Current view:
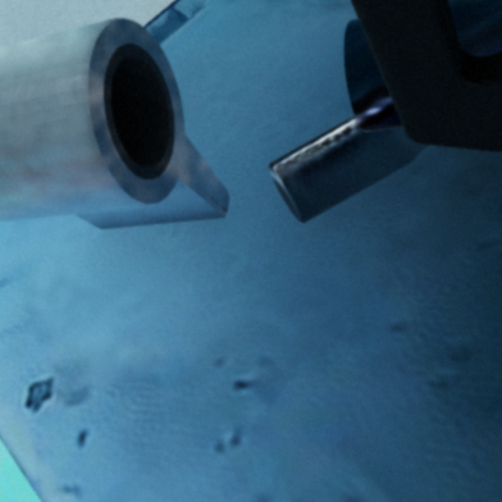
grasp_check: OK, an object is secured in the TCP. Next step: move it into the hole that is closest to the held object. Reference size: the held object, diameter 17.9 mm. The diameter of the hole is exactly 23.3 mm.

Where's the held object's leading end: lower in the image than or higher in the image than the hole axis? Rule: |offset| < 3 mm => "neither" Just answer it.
neither
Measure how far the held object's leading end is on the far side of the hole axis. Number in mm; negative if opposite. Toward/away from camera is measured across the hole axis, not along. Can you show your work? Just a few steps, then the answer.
Leading end at [358, 76], hole at [142, 112]
Gap along the axis ≈ 47.6 mm
Pushed straight in, it lands at [109, 120]
Its miss has a component of 33.4 px towards the camera
Scale that way ≈ 2.56 px/mm
Offset = 33.4 / 2.56 = 13.0 mm
Final answer: -13.0
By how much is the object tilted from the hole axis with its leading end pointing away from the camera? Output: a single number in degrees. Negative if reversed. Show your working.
If it were straight, the object would be seen about 79° from end-on
It's seen about 78° from end-on
Its back end leans 79 - 78 = 1° towards the camera, so its leading end points away from the camera
Final answer: 1
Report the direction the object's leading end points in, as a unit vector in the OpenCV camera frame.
[-0.89, 0.09, 0.45]
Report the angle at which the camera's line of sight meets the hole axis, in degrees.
61 degrees
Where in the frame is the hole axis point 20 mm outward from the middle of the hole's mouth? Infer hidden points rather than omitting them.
[230, 96]
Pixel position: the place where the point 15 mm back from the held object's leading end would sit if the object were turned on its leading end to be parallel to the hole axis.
[457, 59]
